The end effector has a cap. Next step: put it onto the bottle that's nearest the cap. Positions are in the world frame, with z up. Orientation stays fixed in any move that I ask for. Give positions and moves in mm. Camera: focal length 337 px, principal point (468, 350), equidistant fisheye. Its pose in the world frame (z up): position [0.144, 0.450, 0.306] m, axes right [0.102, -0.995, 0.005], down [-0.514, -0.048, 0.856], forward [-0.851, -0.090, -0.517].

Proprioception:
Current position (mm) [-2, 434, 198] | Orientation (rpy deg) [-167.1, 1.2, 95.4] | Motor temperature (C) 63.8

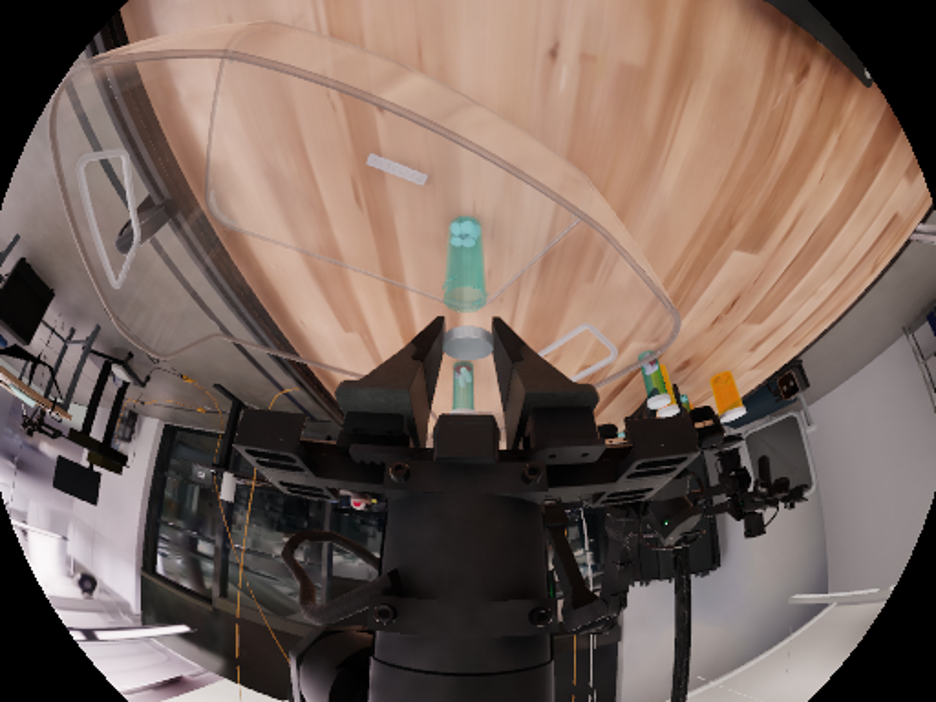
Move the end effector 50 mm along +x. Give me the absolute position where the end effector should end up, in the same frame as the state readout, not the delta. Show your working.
Now at [-2, 434, 198]
Move by [50, 0, 0]
x: -2 + 50 = 48
y: 434 + 0 = 434
z: 198 + 0 = 198
Answer: [48, 434, 198]
